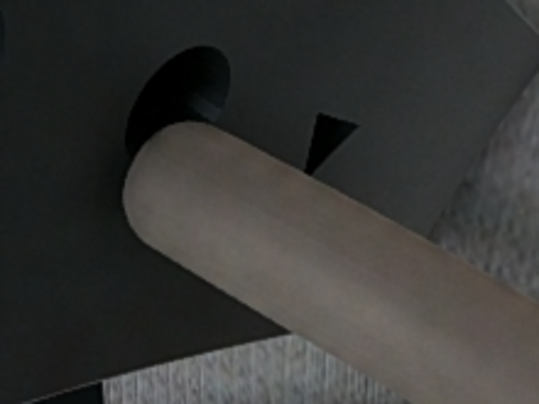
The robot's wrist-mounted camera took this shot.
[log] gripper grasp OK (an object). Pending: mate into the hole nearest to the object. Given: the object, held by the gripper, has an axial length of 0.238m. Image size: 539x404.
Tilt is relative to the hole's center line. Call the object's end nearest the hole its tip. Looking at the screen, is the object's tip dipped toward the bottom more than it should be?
Yes
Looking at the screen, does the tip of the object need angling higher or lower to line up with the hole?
Higher
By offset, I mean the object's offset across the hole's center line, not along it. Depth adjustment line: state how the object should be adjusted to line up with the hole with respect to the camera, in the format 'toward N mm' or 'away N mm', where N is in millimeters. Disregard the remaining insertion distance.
toward 1.2 mm
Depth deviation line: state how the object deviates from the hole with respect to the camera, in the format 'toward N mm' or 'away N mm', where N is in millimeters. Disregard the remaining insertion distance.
away 1.2 mm
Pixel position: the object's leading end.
(155, 170)
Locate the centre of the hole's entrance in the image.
(179, 109)
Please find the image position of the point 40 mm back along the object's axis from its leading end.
(414, 308)
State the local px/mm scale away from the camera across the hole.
5.0
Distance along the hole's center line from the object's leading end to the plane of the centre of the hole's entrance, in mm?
1.6 mm
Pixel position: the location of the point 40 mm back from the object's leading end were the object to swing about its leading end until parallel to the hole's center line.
(395, 342)
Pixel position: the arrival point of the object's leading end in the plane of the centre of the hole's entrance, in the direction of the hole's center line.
(147, 165)
